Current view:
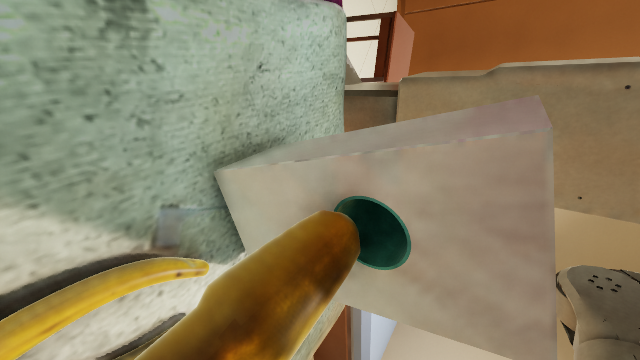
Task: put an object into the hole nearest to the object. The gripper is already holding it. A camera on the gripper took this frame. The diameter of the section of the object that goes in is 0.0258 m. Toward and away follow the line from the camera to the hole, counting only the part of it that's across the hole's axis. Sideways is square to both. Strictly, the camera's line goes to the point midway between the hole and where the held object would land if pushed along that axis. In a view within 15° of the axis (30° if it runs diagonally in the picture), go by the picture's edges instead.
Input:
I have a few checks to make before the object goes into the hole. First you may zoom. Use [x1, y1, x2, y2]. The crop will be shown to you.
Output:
[160, 30, 490, 360]
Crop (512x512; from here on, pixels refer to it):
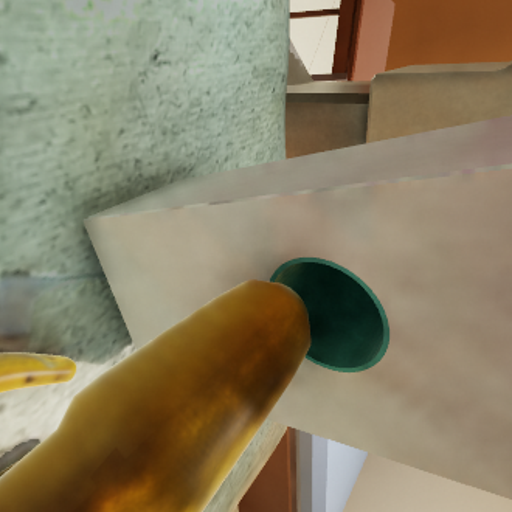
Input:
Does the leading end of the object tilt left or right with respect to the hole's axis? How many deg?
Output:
right, 2°
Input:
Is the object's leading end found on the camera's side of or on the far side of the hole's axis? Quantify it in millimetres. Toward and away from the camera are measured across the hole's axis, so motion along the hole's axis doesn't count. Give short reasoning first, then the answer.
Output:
Leading end at (287, 302), hole at (322, 316)
Gap along the axis ≈ 4.7 mm
Pushed straight in, it lands at (298, 292)
Its miss has a component of 2.2 px towards the camera
Scale that way ≈ 3.3 px/mm
Offset = 2.2 / 3.3 = 0.7 mm
So: camera's side, 0.7 mm
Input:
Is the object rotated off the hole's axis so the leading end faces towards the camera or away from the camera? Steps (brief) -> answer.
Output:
If it were straight, the object would be seen about 46° from end-on
It's seen about 59° from end-on
Its rear end leans 59 - 46 = 13° away from the camera, so its leading end points towards the camera
So: towards
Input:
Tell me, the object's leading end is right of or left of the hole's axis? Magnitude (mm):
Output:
left, 7.4 mm
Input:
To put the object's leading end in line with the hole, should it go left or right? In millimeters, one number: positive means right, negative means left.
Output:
7.4
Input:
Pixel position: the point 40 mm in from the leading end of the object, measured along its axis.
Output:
(131, 457)
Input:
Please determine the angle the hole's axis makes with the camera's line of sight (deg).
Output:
44°
